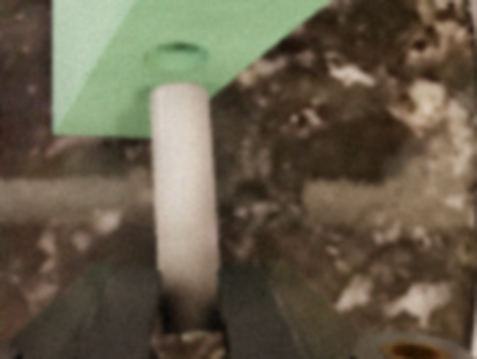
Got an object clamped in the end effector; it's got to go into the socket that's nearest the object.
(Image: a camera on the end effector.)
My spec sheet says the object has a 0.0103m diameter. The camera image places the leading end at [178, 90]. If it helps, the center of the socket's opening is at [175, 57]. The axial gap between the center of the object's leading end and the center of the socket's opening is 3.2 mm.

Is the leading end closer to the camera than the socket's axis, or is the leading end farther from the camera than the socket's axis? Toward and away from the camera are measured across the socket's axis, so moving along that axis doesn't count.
Farther
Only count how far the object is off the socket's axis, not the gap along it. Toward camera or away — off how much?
7 mm away from the camera.
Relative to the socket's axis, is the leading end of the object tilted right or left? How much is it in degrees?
0.2 degrees right
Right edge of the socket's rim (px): [209, 55]
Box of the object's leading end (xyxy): [149, 79, 207, 101]
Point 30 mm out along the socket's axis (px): [186, 228]
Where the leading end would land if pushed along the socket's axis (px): [177, 74]
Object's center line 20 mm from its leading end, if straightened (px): [185, 197]
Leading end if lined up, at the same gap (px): [176, 74]
